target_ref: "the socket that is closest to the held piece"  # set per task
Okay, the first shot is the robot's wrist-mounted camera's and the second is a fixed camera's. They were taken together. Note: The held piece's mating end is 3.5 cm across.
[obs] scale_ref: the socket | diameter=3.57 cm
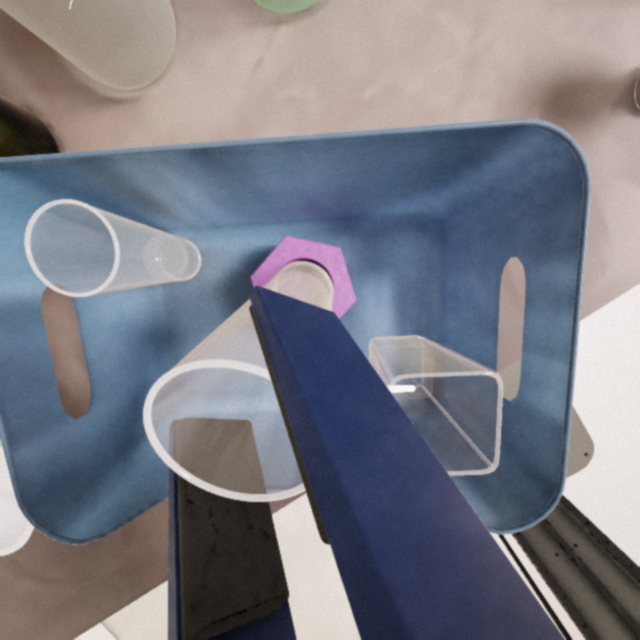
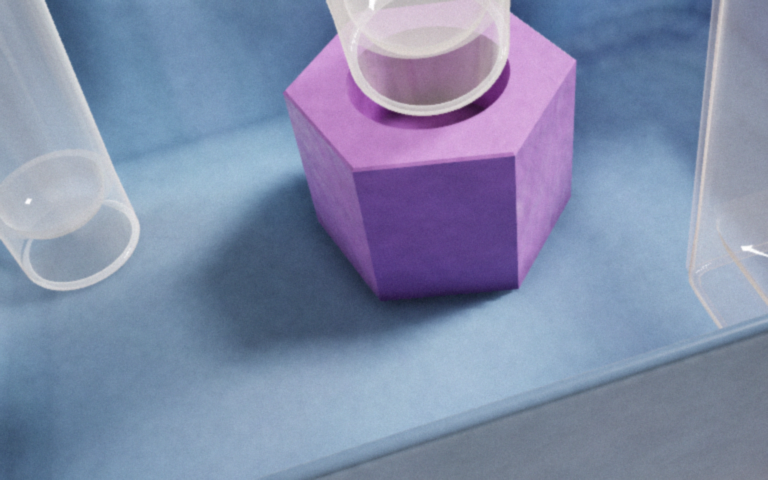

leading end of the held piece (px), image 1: (303, 290)
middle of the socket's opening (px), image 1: (303, 288)
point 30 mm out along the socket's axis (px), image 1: (297, 292)
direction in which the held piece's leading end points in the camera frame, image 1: [0.11, -0.43, 0.89]
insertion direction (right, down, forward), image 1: [0.03, -0.16, 0.99]
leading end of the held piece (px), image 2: (428, 49)
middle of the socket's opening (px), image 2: (427, 74)
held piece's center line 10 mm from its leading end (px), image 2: (423, 18)
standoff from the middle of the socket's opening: 6.8 mm
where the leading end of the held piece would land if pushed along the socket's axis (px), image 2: (430, 75)
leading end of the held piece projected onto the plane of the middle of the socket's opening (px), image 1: (304, 289)
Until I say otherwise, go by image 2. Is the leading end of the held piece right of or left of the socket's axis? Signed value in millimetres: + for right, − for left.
0.8
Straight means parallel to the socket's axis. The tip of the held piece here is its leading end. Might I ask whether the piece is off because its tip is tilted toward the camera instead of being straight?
No
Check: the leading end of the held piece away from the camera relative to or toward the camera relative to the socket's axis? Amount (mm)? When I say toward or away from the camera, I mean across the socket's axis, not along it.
toward, 0.3 mm
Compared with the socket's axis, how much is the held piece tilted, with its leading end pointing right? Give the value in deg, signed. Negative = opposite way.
1.5
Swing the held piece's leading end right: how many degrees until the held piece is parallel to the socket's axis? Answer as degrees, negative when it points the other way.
-1.5
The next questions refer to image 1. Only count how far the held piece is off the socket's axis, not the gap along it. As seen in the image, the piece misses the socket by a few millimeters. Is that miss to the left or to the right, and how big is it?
To the right, 0.8 mm
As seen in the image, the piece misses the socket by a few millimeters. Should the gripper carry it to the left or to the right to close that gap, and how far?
To the left, 0.8 mm
